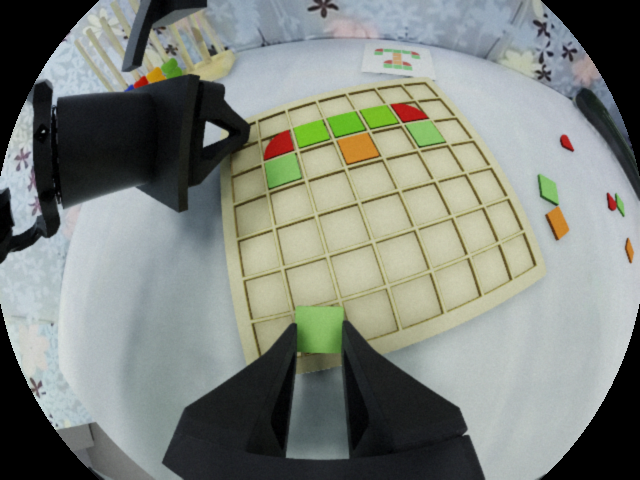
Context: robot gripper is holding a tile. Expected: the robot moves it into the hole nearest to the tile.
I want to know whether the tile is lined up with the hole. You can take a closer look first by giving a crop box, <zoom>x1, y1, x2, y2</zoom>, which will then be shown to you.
<zoom>260, 280, 370, 390</zoom>
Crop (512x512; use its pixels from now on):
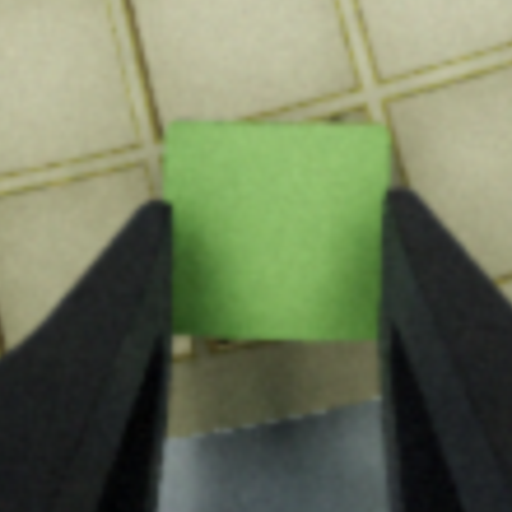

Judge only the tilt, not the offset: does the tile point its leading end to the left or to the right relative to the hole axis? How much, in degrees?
Can't tell exactly from this view: somewhere between 12 degrees left and 19 degrees right. A closer look or another angle would help.

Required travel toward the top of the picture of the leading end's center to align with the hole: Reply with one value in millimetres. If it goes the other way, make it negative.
-2

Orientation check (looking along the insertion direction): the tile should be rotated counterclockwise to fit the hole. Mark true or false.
True

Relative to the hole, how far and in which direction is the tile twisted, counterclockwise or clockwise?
It's twisted 16° clockwise.

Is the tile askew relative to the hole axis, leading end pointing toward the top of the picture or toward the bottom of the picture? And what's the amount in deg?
Hard to tell from this view: probably between 30 degrees up and 1 degree down. I'd look again from closer, or from another side.
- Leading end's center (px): (277, 228)
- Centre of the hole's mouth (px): (287, 233)
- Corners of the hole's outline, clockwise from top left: (162, 159), (364, 107), (418, 303), (212, 351)
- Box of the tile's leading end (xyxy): [167, 118, 388, 333]
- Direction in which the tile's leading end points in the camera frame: [0.06, 0.23, 0.97]

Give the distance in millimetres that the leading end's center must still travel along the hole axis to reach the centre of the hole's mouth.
Hard to tell when looking along the axis: roughly 8 to 22 mm. A side view would settle it.
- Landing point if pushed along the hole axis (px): (291, 219)
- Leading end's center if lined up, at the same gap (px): (272, 243)
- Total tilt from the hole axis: 7 degrees
